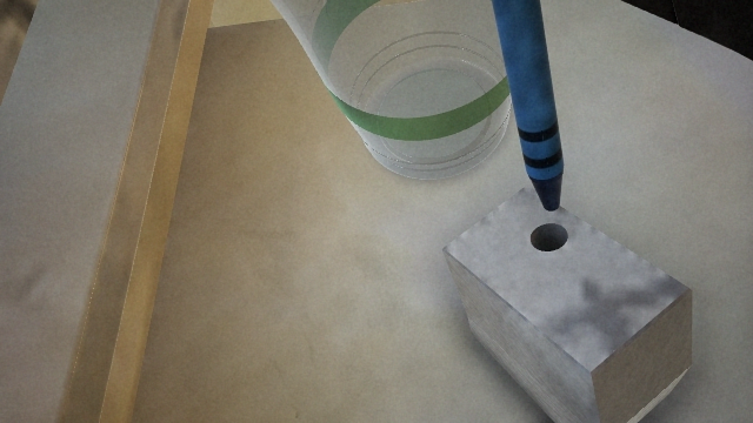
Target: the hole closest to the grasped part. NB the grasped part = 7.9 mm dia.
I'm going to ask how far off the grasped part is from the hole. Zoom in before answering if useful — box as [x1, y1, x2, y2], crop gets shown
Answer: [460, 40, 710, 290]
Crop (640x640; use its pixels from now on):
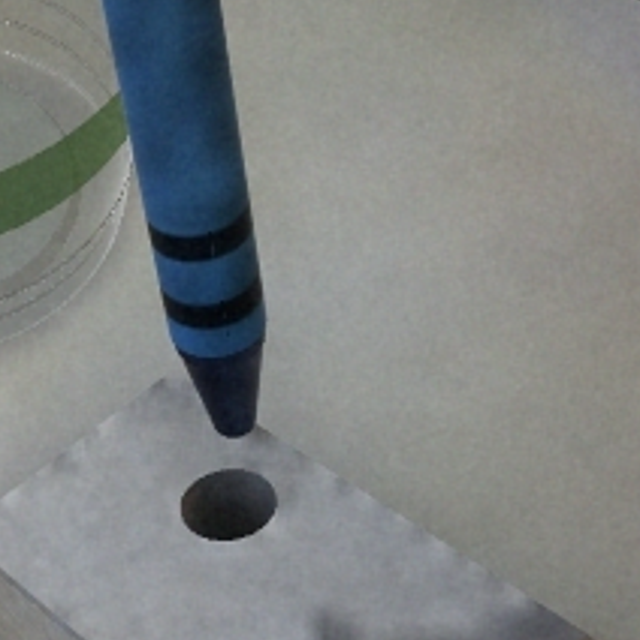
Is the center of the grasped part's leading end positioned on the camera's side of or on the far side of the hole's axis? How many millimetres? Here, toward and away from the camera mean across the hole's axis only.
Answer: camera's side, 1.6 mm
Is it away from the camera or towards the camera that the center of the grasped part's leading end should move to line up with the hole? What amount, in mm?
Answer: away, 1.6 mm
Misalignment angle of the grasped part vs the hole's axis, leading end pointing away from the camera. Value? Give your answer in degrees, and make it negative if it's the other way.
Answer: 1
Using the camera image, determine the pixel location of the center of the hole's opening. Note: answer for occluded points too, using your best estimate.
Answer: (228, 504)
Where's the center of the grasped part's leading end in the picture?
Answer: (235, 426)
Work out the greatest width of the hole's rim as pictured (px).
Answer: 97 px
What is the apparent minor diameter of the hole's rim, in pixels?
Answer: 70 px
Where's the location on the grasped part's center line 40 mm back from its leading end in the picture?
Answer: (168, 46)
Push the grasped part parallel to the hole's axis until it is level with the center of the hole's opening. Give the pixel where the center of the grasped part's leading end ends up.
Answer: (253, 512)
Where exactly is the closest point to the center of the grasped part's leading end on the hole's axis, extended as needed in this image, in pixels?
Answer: (209, 418)
